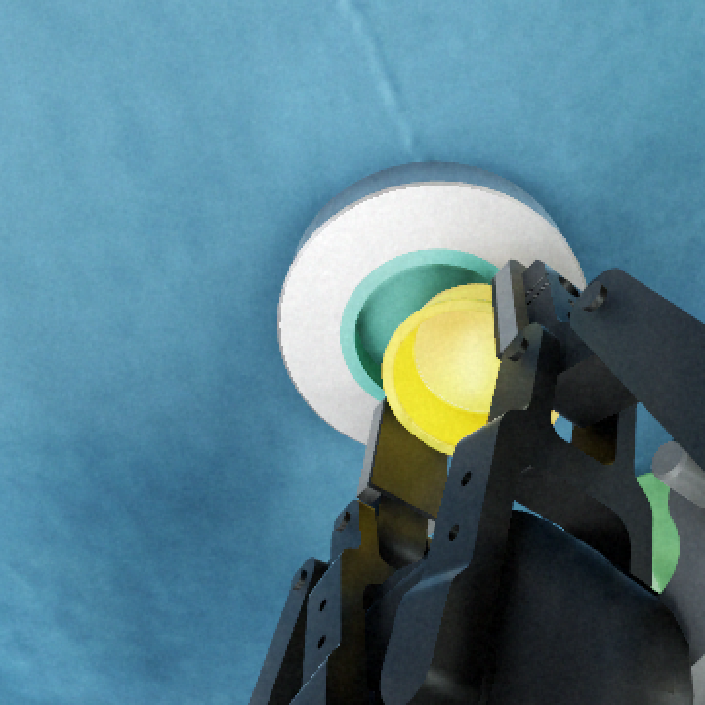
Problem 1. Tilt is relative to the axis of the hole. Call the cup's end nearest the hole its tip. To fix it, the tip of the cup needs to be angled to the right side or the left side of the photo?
It needs to be angled to the left side.

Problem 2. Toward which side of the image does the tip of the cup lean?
Right

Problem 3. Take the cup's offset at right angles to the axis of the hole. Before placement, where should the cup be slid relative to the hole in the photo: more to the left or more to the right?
It should be slid more to the left.

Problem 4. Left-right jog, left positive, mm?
12 mm

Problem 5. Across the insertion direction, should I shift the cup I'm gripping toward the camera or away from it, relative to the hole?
I should shift it toward the camera.

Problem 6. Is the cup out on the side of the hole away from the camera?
Yes

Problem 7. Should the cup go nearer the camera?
Yes

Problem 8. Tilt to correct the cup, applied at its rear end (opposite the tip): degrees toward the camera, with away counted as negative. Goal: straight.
-5°
